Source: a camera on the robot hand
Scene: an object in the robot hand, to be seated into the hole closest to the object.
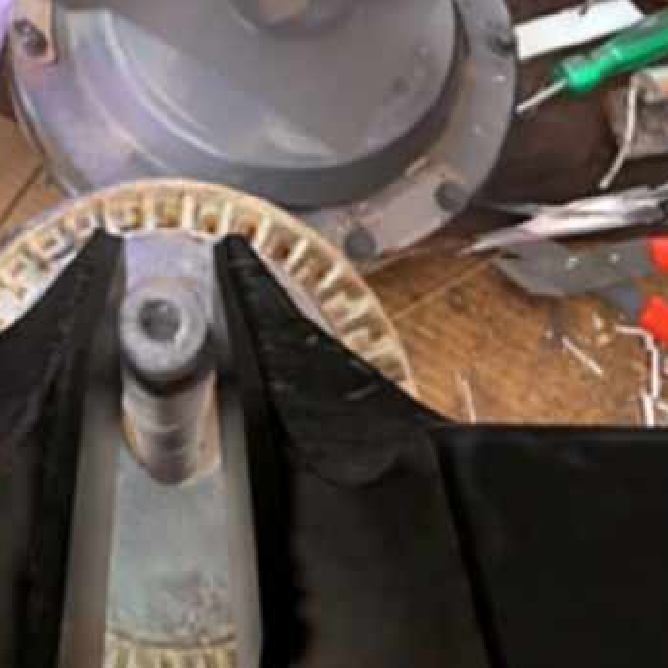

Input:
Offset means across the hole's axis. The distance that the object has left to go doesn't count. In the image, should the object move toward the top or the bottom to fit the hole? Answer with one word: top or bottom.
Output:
top
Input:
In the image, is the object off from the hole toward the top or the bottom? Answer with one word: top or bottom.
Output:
bottom
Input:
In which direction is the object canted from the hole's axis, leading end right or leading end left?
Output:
right
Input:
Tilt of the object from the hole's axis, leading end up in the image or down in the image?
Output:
down
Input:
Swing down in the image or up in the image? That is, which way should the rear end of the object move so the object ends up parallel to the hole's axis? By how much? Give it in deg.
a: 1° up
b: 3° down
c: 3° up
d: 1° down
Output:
b
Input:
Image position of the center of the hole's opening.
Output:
[179, 420]
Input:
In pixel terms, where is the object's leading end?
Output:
[170, 454]
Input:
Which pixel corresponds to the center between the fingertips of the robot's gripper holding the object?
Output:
[164, 227]
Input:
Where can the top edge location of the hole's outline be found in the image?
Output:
[178, 363]
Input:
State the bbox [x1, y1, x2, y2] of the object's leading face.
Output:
[140, 423, 199, 486]
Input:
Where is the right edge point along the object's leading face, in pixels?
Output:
[199, 453]
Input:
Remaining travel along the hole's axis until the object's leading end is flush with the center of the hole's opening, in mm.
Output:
Hard to tell when looking along the axis: probably 0 to 22 mm. A look from the side would settle it.
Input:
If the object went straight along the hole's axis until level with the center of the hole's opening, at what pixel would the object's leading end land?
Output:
[167, 455]
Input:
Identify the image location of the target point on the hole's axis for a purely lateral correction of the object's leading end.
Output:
[182, 418]
